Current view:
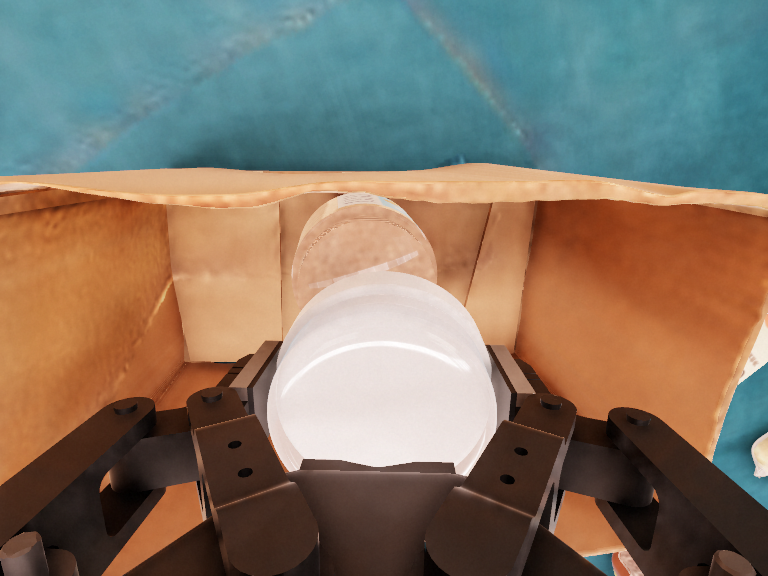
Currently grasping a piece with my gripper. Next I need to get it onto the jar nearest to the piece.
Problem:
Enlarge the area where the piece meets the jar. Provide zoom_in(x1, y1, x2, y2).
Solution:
zoom_in(170, 140, 580, 550)
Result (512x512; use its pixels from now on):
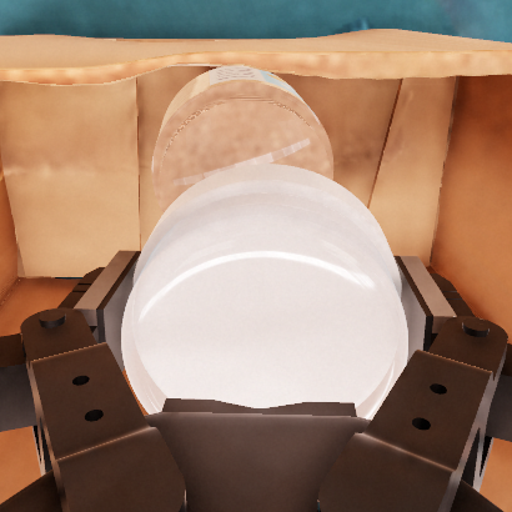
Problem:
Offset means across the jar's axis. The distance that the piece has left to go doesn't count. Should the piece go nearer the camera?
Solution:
Yes
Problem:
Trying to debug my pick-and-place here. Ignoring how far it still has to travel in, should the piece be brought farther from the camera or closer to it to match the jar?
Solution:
Closer
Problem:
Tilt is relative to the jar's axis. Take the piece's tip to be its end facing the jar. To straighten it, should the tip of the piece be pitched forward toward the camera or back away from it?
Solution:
The tip should be pitched forward toward the camera.
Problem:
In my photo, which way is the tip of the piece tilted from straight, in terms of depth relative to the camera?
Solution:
Away from the camera
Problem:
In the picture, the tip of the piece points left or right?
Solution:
right
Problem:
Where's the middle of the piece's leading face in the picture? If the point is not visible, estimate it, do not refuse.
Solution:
(267, 282)
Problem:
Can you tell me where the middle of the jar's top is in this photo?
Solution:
(247, 187)
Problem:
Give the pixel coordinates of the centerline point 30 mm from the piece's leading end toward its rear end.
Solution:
(264, 346)
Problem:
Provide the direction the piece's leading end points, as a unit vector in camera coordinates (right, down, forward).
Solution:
[0.03, -0.33, 0.94]
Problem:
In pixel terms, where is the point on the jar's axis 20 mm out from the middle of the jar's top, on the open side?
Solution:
(251, 209)
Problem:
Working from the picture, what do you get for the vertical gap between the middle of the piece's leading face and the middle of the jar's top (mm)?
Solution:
44.1 mm
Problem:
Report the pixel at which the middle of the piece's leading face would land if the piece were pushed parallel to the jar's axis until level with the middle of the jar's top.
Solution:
(254, 219)
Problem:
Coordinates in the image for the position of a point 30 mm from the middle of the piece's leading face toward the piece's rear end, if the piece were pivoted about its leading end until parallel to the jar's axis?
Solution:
(281, 348)
